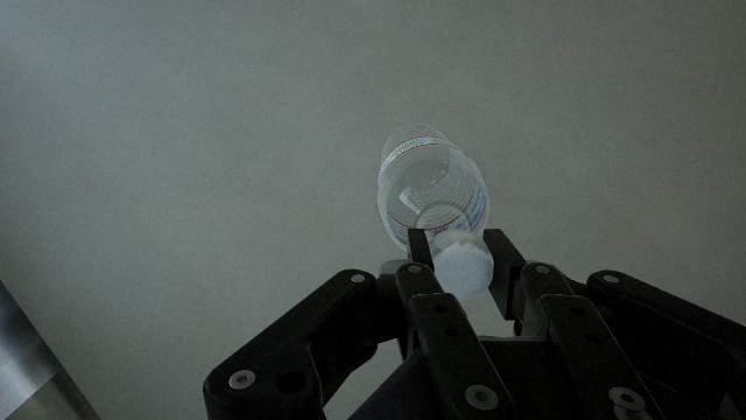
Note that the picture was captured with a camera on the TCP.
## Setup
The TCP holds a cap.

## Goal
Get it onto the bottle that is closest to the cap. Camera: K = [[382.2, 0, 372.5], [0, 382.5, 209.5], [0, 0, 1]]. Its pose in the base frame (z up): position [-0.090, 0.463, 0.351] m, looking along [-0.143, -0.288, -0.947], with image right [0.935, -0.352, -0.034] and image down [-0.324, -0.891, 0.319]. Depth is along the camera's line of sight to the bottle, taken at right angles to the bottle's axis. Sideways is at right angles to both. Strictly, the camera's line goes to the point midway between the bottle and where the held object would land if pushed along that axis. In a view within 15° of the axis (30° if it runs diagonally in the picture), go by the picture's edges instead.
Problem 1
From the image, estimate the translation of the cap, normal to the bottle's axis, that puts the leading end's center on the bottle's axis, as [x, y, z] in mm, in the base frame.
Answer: [-0.6, 6.7, 0.0]
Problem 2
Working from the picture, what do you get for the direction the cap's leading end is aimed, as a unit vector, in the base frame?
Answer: [-0.01, 0.02, -1.00]
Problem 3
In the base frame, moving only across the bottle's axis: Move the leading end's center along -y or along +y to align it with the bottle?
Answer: +y
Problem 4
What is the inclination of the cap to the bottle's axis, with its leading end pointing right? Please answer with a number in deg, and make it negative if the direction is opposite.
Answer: -1
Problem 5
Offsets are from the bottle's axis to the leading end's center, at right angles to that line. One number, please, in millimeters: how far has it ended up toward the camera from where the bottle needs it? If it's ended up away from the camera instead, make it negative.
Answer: -6.7 mm
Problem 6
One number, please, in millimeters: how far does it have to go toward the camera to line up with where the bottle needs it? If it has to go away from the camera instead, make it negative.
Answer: +6.7 mm
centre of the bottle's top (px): (445, 237)
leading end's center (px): (455, 259)
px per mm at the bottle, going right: 2.3
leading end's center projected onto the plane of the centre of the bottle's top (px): (451, 250)
